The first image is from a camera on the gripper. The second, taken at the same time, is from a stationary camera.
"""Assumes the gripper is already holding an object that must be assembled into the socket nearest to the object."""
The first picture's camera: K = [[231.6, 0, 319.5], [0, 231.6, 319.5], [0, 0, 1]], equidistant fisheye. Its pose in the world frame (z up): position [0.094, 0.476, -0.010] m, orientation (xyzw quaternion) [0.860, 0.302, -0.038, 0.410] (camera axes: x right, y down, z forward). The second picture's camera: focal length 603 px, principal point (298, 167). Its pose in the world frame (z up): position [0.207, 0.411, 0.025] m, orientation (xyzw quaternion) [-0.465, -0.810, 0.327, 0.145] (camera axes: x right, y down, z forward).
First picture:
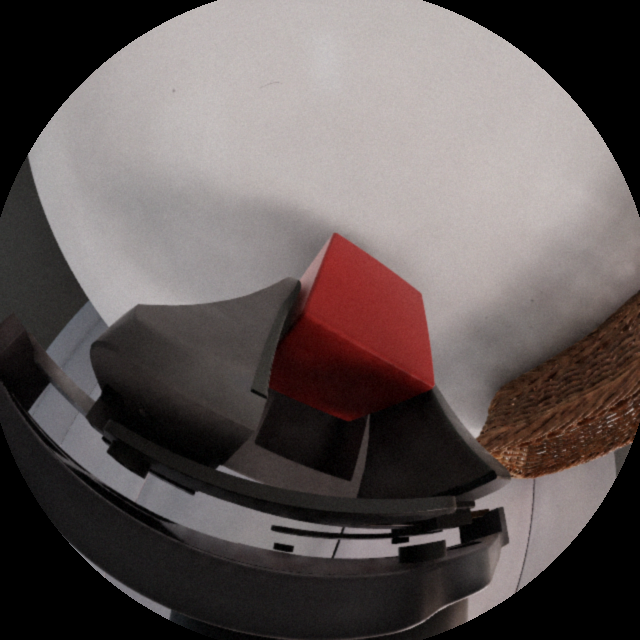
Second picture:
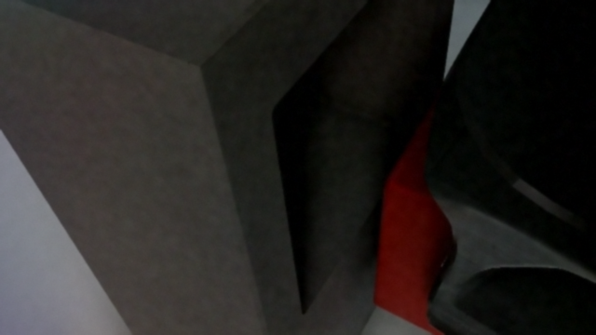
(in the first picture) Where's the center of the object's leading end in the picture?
(314, 358)
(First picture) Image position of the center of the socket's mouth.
(323, 416)
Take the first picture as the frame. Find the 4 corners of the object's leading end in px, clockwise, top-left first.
(285, 300), (359, 342), (348, 422), (249, 379)
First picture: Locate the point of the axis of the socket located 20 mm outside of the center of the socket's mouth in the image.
(347, 409)
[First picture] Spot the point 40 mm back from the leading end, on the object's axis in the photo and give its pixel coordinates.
(366, 313)
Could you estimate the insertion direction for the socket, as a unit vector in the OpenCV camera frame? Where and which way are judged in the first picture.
[-0.49, 0.48, 0.73]
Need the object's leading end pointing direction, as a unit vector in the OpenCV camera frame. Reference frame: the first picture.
[-0.49, 0.53, 0.69]
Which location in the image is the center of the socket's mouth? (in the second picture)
(370, 127)
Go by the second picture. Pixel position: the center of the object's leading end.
(428, 161)
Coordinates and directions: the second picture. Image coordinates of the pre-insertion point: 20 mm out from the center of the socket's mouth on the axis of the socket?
(483, 168)
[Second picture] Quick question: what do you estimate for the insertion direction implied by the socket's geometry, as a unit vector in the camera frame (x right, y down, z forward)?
[-0.85, -0.35, 0.39]
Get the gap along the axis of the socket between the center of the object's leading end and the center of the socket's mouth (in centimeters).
0.5 cm
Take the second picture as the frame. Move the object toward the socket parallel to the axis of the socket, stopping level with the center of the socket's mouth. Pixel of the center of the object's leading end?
(404, 152)
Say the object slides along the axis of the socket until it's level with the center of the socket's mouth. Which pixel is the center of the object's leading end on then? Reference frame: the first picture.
(309, 362)
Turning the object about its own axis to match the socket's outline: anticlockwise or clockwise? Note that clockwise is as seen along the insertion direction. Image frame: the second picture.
Clockwise
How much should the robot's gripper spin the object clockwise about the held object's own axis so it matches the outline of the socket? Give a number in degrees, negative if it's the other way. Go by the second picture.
4.4
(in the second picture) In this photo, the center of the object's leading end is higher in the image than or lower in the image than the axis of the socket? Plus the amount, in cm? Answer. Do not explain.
Lower, 0.2 cm
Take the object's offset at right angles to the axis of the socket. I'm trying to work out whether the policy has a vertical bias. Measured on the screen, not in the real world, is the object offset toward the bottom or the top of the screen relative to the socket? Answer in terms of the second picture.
Bottom
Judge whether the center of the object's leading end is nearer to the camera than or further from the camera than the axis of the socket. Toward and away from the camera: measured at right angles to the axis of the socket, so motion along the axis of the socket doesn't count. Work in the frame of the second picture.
Further
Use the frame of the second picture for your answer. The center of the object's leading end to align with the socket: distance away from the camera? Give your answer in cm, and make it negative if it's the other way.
-2.8
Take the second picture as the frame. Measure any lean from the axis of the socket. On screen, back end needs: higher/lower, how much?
Higher, 1.6°
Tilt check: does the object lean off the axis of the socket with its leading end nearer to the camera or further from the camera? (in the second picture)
Nearer
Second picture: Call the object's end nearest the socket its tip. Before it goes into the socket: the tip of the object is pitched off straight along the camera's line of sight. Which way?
Toward the lens
